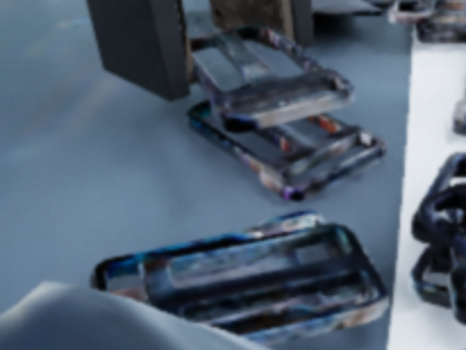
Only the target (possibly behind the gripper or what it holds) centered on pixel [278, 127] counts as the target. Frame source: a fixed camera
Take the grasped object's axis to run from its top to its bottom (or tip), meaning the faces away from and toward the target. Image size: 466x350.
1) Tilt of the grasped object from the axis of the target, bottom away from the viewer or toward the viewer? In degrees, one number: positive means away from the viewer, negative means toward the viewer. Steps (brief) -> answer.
Bottom at (255, 76)
10 mm back along its center line: (250, 21)
If it were straight, that would be at (251, 22)
The difference has a component of 0.5 px away from the viewer
At about 2.29 px/mm, that's 0.5 / 2.29 = 0.2 mm
Its top leans asin(0.2 / 10) = 1° that way, so its bottom points toward the viewer
Answer: -1
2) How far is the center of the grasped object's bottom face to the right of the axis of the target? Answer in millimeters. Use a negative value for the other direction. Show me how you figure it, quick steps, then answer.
Bottom at (255, 76), target at (278, 127)
Gap along the axis ≈ 10.4 mm
Pushed straight on, it lands at (259, 128)
Its miss has a component of 19.1 px to the left
Scale that way ≈ 5.68 px/mm
Offset = 19.1 / 5.68 = 3.4 mm
Answer: -3.4
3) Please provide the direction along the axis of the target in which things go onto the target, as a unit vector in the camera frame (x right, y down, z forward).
[0.10, 0.93, 0.34]
